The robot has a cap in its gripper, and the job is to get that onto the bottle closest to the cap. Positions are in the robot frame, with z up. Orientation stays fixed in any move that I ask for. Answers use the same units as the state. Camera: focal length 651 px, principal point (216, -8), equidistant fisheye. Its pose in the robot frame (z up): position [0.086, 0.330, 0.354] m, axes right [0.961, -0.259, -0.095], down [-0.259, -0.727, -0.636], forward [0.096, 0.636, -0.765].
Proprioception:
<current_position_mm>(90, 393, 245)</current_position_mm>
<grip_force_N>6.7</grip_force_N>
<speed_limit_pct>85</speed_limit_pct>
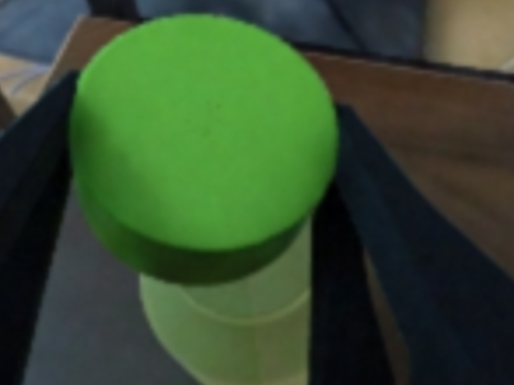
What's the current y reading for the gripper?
393
